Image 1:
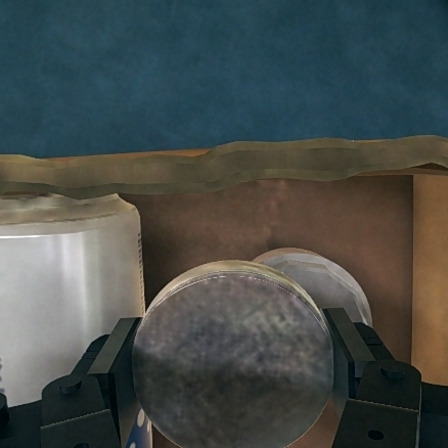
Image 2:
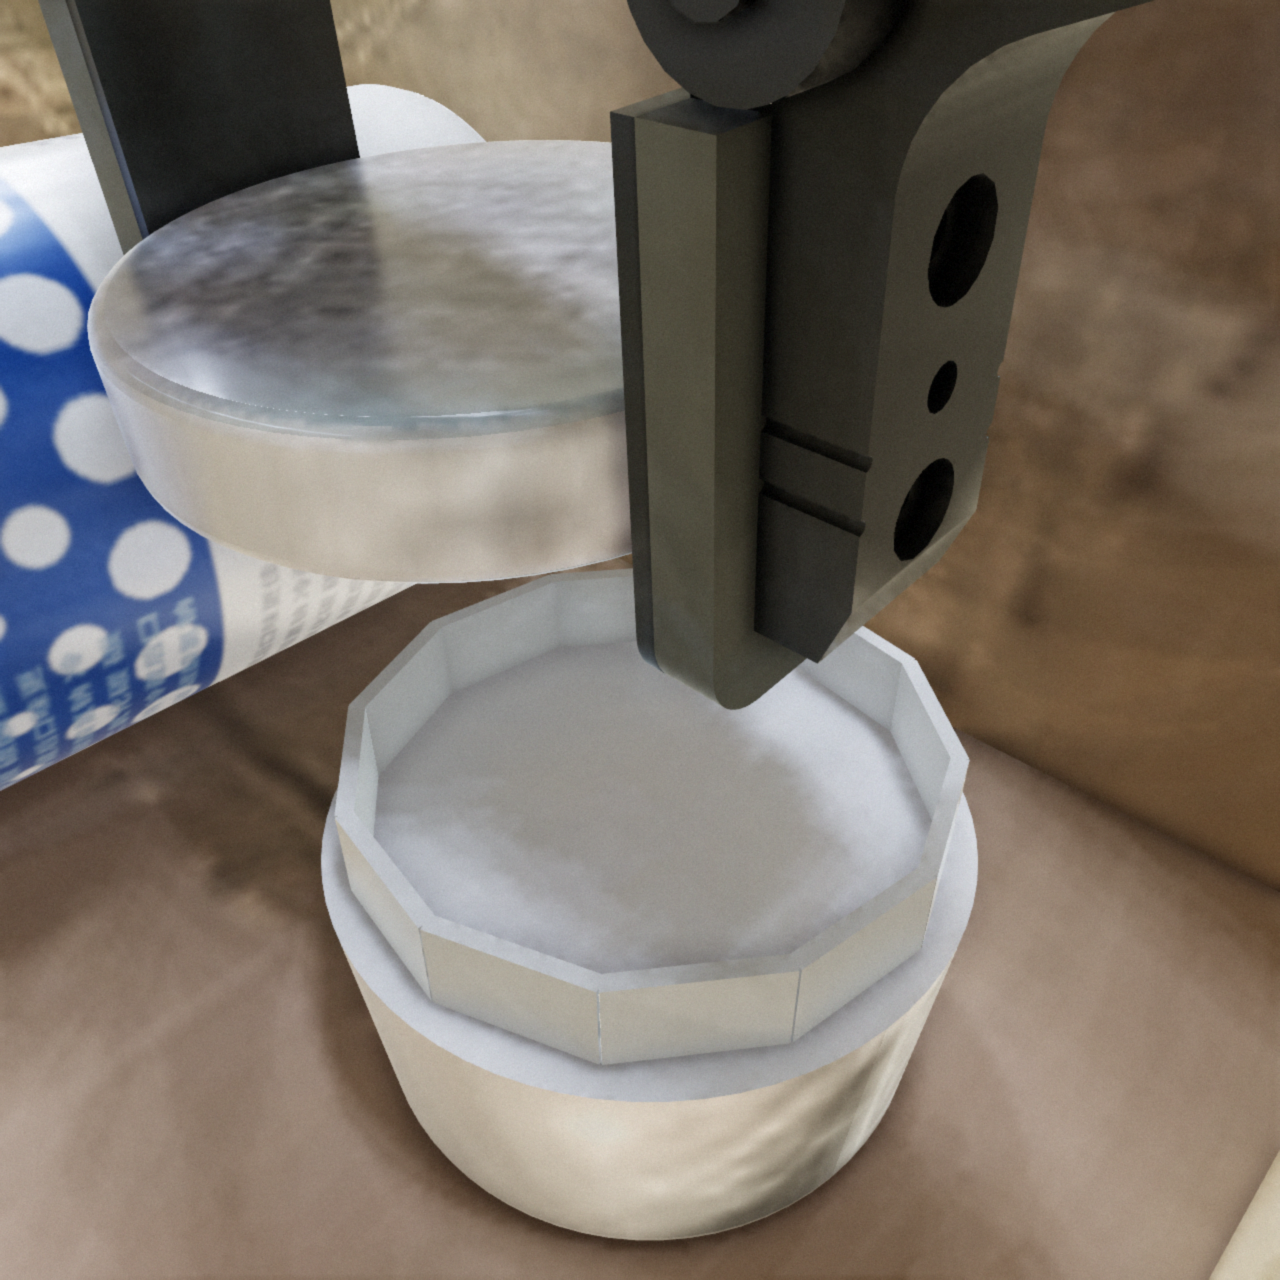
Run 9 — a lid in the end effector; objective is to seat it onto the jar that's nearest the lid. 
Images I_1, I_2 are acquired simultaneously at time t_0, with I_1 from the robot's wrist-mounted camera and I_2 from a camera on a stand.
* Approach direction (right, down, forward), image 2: [0.00, 0.81, 0.59]
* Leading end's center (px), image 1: [232, 350]
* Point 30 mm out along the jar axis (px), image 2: [650, 380]
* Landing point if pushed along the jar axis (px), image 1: [233, 325]
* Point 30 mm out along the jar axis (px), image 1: [312, 376]
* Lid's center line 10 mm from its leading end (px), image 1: [232, 367]
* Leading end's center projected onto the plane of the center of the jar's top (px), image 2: [510, 601]
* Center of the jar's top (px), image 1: [299, 336]
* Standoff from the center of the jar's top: 22 mm
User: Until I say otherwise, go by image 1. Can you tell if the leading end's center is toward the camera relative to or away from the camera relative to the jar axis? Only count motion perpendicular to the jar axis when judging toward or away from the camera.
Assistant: Toward
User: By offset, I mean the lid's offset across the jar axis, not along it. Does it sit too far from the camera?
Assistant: No.
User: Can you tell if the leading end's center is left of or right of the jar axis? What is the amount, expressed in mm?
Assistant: Left, 22 mm
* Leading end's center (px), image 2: [491, 385]
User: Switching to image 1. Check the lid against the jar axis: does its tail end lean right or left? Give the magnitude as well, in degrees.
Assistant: 0 degrees
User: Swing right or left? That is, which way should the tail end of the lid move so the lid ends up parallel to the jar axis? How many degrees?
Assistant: 0 degrees
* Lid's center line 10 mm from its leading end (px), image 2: [475, 267]
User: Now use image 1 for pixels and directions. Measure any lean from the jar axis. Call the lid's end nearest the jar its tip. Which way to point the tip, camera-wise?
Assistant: Away from the camera.
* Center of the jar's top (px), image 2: [650, 731]
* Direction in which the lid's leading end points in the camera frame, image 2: [0.04, 0.77, 0.64]
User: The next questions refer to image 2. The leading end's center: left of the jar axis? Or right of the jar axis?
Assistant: Left
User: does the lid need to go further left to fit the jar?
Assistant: no
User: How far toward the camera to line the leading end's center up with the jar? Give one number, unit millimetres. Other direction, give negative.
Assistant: +19
